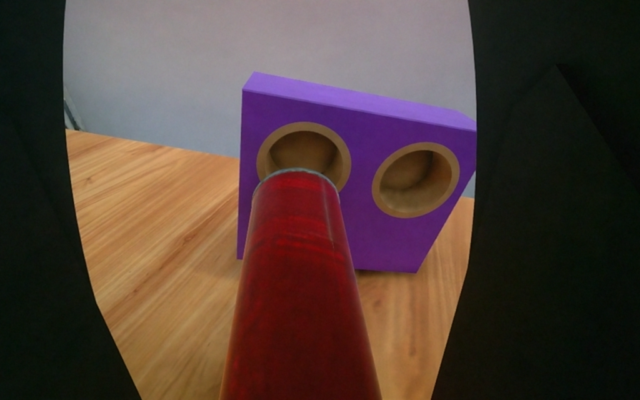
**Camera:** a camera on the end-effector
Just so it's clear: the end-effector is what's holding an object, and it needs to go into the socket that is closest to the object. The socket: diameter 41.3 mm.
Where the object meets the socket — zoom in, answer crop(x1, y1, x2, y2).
crop(70, 10, 460, 400)
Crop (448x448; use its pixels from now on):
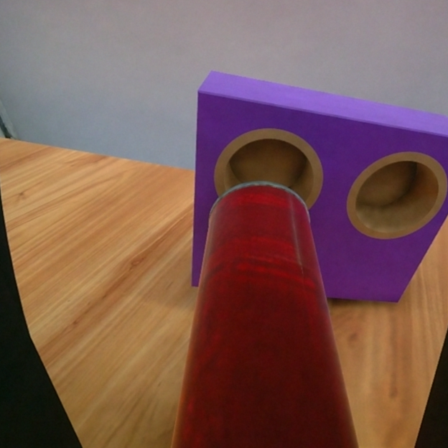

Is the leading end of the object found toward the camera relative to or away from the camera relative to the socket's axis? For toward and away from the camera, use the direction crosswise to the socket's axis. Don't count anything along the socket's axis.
away

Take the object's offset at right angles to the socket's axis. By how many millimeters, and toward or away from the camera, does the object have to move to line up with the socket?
5.8 mm toward the camera.

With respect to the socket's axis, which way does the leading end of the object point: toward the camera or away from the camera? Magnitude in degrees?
toward, 4 degrees

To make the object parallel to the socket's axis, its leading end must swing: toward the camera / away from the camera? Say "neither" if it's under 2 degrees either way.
away

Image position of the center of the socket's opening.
(269, 181)

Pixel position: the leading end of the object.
(260, 222)

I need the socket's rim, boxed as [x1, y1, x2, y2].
[223, 138, 313, 218]

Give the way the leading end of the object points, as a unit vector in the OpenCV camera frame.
[-0.08, -0.62, 0.78]

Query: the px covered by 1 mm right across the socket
2.2

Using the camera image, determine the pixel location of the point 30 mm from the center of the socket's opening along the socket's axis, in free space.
(271, 218)

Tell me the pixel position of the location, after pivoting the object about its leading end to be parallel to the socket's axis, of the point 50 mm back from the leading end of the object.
(260, 327)

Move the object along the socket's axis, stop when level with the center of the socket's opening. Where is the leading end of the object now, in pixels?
(260, 192)
